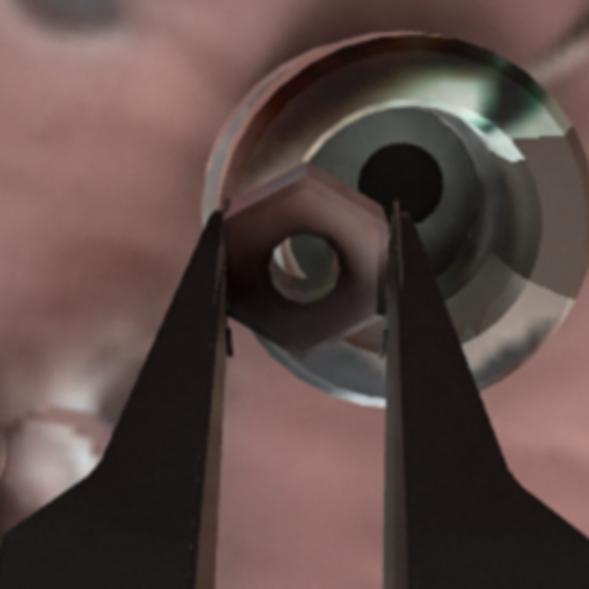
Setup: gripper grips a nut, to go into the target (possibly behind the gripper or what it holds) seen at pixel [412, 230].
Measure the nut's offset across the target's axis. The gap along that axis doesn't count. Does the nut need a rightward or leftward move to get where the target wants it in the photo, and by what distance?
Rightward, 11.0 mm

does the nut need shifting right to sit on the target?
yes

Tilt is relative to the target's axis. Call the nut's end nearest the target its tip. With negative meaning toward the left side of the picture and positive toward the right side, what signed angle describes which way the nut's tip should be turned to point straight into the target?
-5°

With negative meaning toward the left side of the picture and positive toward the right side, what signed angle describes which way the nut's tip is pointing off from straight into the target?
+5°

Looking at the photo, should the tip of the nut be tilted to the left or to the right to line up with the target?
To the left.
